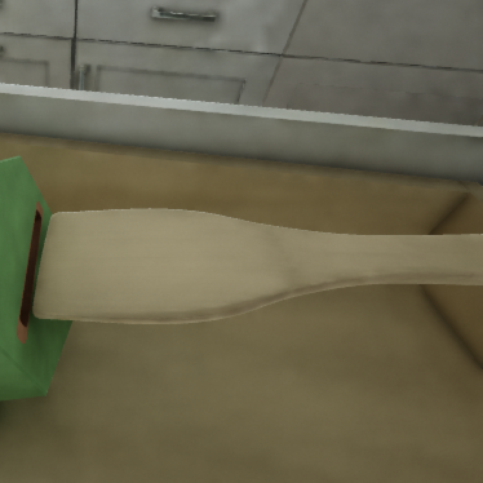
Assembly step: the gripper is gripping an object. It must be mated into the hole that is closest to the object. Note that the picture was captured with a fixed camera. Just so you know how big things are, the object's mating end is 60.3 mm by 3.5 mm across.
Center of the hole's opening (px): (32, 260)
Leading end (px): (41, 258)
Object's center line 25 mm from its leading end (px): (96, 258)
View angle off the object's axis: 77°
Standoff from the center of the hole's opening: 4.3 mm
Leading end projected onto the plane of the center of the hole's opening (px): (32, 260)
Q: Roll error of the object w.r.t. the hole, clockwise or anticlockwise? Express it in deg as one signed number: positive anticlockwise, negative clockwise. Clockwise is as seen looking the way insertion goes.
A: -1
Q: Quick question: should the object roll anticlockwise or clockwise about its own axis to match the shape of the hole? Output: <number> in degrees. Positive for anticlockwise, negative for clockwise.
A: +1
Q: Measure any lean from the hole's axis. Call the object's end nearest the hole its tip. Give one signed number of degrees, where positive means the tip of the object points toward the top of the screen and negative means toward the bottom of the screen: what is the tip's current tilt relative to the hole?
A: 12
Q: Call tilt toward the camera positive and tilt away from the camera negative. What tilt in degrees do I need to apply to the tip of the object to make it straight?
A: -8°
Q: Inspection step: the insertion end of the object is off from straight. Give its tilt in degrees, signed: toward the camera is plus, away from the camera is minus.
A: 8°
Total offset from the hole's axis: 0.4 mm
